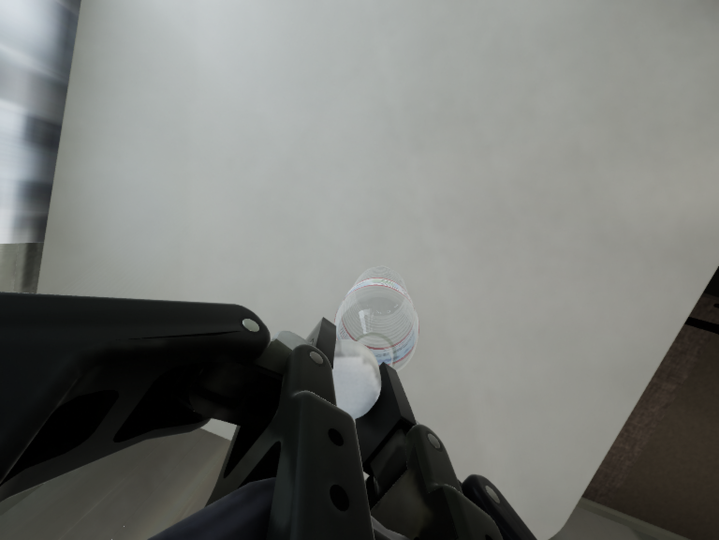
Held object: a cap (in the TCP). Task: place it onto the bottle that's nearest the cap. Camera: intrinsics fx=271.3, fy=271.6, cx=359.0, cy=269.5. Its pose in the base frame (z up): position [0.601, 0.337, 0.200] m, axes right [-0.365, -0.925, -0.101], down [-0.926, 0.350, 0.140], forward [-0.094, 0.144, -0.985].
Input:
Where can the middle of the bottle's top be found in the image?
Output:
(371, 363)
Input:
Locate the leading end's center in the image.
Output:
(344, 372)
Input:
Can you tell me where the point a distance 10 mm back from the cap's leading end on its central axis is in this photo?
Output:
(344, 386)
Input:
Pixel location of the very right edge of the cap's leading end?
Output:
(378, 377)
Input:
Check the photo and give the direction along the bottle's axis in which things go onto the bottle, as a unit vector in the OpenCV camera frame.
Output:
[0.10, -0.14, 0.99]
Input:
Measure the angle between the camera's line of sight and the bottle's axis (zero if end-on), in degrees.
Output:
27.3°
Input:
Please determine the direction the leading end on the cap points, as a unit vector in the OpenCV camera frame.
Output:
[-0.06, -0.14, 0.99]
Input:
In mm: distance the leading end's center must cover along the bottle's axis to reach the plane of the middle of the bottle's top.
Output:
37 mm
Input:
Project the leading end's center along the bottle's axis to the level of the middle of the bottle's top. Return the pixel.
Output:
(354, 337)
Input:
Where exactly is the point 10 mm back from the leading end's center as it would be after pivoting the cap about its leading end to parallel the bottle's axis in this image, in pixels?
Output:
(339, 386)
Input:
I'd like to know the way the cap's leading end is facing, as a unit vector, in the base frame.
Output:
[0.06, 0.15, -0.99]
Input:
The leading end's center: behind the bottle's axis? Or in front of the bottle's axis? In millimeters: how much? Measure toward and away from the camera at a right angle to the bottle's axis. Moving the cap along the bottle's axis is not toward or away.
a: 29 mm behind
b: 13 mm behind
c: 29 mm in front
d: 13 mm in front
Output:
d
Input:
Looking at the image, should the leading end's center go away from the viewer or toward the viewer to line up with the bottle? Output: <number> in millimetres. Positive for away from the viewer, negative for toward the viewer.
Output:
13
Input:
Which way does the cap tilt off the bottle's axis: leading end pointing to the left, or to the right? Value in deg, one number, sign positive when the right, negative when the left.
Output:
-9.0
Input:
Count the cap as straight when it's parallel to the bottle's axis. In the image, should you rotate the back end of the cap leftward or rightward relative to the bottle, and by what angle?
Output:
Leftward, 9.0°
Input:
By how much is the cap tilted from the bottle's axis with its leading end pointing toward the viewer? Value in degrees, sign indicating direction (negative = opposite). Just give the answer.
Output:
-1.9
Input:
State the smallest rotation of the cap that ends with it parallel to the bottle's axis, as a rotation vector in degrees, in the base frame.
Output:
[-9, 3, 0]
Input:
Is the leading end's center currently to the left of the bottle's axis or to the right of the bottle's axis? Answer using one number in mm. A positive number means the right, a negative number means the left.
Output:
-12
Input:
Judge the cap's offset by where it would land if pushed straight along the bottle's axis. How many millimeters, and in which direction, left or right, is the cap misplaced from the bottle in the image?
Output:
12 mm, left
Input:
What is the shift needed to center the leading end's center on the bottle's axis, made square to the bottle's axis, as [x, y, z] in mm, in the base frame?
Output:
[-17.1, -3.3, 0.0]
